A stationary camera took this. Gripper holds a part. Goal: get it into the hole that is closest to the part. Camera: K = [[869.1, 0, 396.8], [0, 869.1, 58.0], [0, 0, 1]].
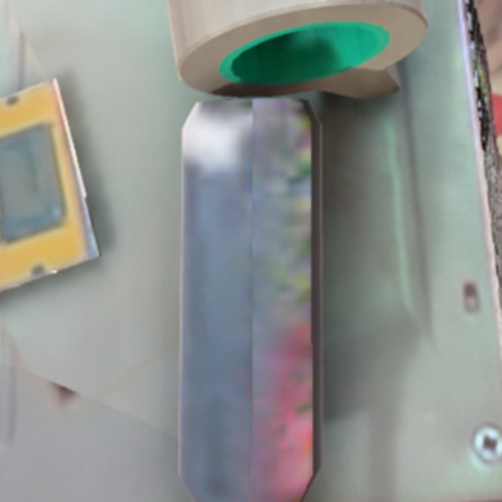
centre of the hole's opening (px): (305, 55)
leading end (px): (253, 96)
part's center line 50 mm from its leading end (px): (257, 416)
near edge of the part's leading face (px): (247, 92)
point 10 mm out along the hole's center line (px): (317, 117)
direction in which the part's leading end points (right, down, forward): [-0.03, -0.99, 0.11]
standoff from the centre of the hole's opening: 1.8 mm
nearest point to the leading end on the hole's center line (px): (307, 66)
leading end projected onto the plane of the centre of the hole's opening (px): (251, 85)
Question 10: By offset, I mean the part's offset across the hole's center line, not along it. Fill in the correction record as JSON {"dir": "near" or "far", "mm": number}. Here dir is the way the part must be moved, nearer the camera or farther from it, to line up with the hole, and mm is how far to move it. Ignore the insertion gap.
{"dir": "near", "mm": 9.8}
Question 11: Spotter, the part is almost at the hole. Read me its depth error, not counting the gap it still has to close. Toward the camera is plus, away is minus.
-9.8 mm
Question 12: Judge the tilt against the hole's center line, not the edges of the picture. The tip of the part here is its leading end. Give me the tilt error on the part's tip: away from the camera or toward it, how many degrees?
Toward the camera, 13°
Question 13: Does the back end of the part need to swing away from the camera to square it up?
No
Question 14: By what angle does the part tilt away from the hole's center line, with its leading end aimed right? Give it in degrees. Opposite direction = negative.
9
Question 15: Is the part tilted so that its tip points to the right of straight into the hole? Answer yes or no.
yes
